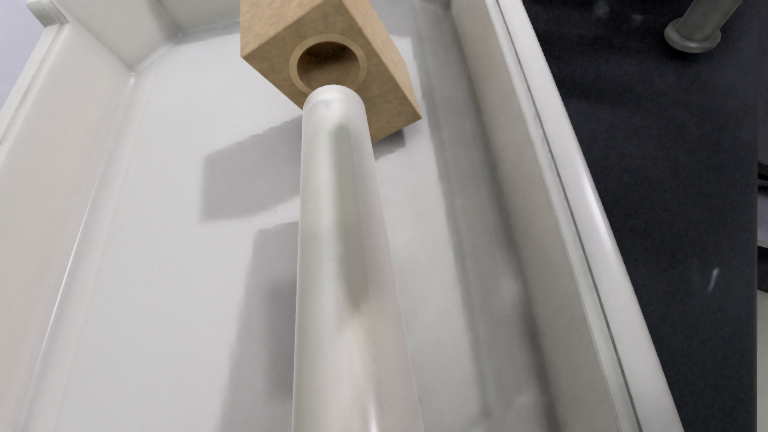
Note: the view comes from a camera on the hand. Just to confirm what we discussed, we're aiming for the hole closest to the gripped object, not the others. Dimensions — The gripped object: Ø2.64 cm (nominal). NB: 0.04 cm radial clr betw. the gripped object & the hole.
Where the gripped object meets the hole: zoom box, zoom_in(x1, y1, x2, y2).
zoom_in(130, 10, 480, 360)
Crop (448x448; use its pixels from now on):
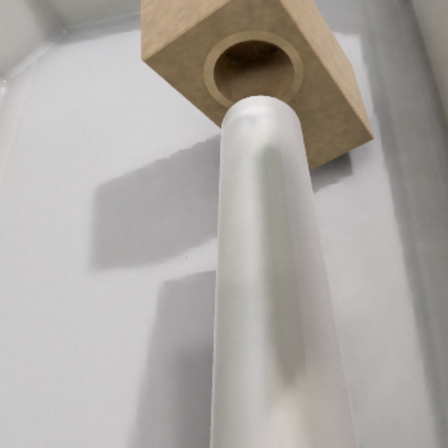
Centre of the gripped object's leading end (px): (261, 132)
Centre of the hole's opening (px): (254, 76)
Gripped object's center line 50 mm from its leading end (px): (269, 237)
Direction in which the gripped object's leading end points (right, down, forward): [-0.13, -0.74, 0.66]
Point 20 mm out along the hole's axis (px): (261, 119)
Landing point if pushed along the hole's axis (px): (255, 92)
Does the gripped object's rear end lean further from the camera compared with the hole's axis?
No
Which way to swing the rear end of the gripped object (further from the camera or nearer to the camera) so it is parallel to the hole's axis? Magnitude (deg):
Further, 15°
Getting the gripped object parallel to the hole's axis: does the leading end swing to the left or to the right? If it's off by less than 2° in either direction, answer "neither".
Left
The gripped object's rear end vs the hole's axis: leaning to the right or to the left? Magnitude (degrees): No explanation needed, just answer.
Left, 3°
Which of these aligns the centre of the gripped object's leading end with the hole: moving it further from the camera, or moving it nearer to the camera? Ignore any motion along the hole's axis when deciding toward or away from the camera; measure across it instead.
Nearer
